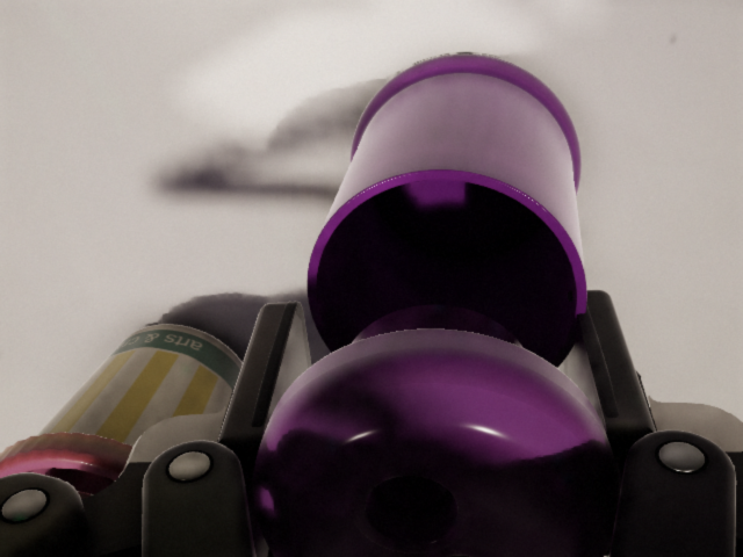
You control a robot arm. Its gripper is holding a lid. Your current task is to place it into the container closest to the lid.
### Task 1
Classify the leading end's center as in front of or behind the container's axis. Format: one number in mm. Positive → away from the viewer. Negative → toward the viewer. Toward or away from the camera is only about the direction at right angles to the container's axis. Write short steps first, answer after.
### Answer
Leading end at (435, 386), container at (443, 299)
Gap along the axis ≈ 8.8 mm
Pushed straight in, it lands at (440, 352)
Its miss has a component of 52.9 px away from the viewer
Scale that way ≈ 5.38 px/mm
Offset = 52.9 / 5.38 = 9.8 mm
Answer: 9.8
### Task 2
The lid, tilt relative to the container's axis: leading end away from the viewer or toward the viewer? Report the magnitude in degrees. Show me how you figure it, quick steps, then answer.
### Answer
If it were straight, the lid would be seen about 37° from end-on
It's seen about 38° from end-on
Its back end leans 38 - 37 = 1° away from the viewer, so its leading end points toward the viewer
Answer: 1° toward
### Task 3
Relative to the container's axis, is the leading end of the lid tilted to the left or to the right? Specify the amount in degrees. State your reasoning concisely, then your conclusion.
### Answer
Leading end at (435, 386)
30 mm back along its center line: (432, 540)
If it were straight, that would be at (414, 536)
The difference has a component of 18.9 px to the right
At about 8.36 px/mm, that's 18.9 / 8.36 = 2.3 mm
Its back end leans asin(2.3 / 30) = 4° that way, so its leading end points to the left
Answer: 4° left
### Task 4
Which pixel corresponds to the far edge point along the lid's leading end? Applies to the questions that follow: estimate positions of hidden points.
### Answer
(424, 458)
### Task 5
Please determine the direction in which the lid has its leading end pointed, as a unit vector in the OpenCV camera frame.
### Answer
[0.08, -0.52, 0.85]
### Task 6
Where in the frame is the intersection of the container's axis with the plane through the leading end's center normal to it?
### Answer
(438, 331)
